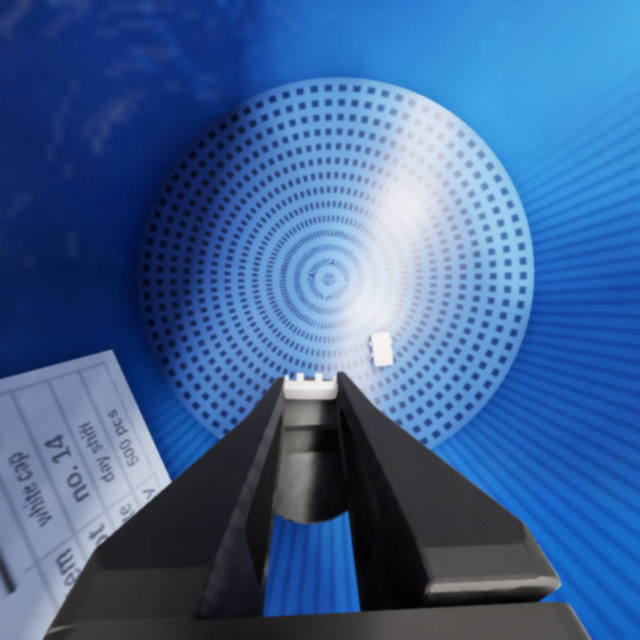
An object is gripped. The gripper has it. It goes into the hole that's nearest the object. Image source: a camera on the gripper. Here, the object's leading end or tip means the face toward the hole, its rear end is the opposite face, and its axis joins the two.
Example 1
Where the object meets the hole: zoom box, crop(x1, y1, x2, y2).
crop(210, 290, 400, 480)
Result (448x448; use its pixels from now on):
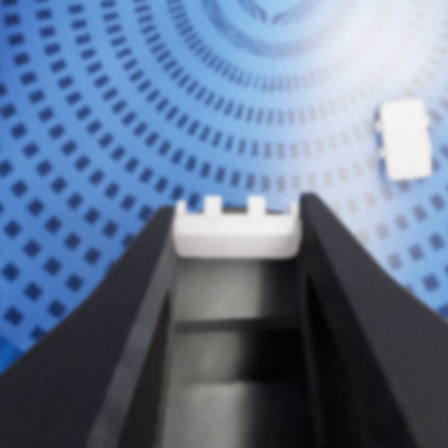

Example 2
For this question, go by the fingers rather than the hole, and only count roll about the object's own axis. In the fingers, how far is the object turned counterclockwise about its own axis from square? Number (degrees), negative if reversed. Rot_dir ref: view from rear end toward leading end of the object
-1

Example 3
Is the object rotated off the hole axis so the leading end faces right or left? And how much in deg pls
1° right

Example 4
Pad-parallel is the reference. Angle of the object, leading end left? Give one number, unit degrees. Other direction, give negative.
0

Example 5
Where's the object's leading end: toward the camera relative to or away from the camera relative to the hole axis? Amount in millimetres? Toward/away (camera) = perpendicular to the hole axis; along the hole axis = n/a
19.5 mm away

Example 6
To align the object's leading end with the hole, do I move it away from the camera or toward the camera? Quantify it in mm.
19.5 mm toward

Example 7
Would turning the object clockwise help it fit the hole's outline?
No.

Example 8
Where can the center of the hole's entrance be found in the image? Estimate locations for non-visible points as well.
(237, 349)

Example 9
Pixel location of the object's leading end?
(236, 243)

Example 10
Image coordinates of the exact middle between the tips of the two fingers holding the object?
(237, 223)

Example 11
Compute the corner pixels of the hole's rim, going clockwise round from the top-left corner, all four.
(161, 321), (310, 314), (316, 378), (158, 387)

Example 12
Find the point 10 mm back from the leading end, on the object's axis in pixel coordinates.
(237, 224)

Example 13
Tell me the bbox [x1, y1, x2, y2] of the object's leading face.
[182, 228, 290, 259]

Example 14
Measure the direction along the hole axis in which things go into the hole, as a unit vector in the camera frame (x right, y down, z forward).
[-0.05, 0.62, 0.79]

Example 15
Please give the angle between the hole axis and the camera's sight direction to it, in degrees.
12

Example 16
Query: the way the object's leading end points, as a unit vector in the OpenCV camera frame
[-0.03, 0.60, 0.80]

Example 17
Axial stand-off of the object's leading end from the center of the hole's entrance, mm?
Unclear from nearly end-on: probably 0 to 9 mm. A side view would help.

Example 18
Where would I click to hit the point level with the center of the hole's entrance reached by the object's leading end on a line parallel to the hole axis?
(236, 245)
